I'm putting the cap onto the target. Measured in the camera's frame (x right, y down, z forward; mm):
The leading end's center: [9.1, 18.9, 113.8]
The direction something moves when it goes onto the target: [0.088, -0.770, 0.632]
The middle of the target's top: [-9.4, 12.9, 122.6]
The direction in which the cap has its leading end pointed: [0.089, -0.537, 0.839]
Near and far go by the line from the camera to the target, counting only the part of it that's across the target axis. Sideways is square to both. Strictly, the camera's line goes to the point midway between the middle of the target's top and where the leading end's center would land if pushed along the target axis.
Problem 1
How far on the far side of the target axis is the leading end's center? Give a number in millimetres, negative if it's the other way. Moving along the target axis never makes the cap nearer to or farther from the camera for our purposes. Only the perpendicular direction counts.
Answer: -4.0
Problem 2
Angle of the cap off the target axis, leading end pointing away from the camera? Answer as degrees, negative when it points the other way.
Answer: +18
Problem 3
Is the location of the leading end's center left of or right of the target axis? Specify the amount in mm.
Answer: Right, 19.2 mm
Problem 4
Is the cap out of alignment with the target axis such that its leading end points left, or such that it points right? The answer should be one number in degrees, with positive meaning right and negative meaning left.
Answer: +1
